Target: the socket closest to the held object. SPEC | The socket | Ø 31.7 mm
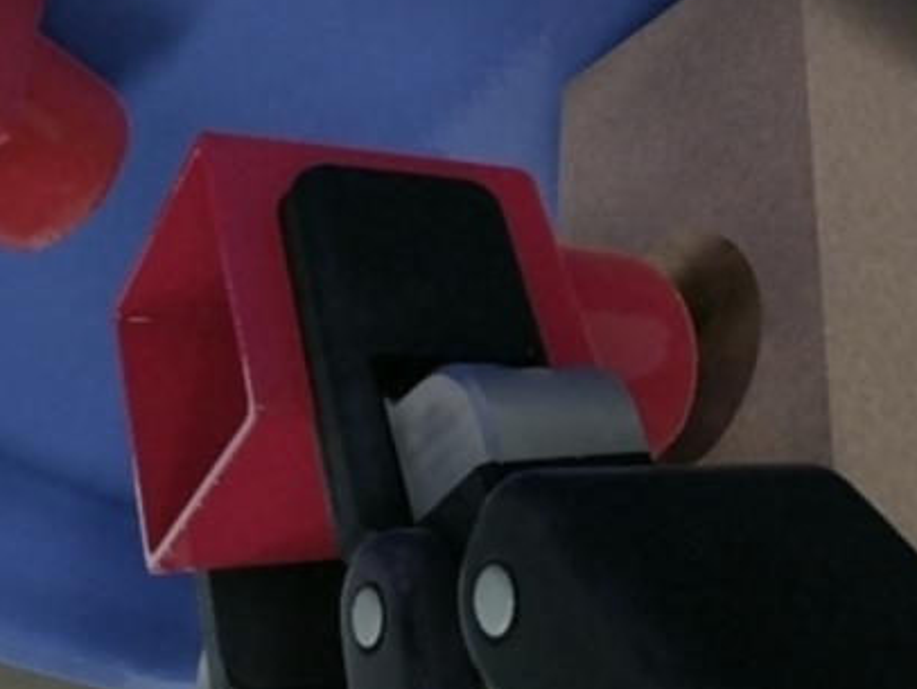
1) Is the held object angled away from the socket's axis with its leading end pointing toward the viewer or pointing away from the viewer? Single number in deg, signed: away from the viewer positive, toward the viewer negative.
+3

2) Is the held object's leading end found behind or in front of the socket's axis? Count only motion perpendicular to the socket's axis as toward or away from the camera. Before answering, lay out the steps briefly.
Leading end at (642, 363), socket at (670, 353)
Gap along the axis ≈ 4.1 mm
Pushed straight in, it lands at (668, 371)
Its miss has a component of 4.0 px toward the viewer
Scale that way ≈ 4.97 px/mm
Offset = 4.0 / 4.97 = 0.8 mm
Final answer: In front

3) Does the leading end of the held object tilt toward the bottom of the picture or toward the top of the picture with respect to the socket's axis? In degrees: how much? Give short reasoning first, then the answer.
Leading end at (642, 363)
50 mm back along its center line: (243, 356)
If it were straight, that would be at (263, 232)
The difference has a component of 122.3 px toward the bottom of the picture
At about 10.13 px/mm, that's 122.3 / 10.13 = 12.1 mm
Its tail end leans asin(12.1 / 50) = 14° that way, so its leading end points toward the top of the picture
Final answer: 14 degrees up

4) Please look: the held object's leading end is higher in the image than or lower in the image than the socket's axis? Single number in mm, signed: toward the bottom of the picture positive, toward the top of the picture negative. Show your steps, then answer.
Leading end at (642, 363), socket at (670, 353)
Gap along the axis ≈ 4.1 mm
Pushed straight in, it lands at (668, 371)
Its miss has a component of 17.7 px toward the bottom of the picture
Scale that way ≈ 8.12 px/mm
Offset = 17.7 / 8.12 = 2.2 mm
Final answer: +2.2

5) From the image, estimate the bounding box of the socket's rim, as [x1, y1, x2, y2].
[590, 232, 760, 480]

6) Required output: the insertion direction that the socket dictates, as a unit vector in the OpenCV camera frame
[0.77, 0.31, 0.55]

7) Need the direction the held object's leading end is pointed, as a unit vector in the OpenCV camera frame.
[0.80, 0.06, 0.60]
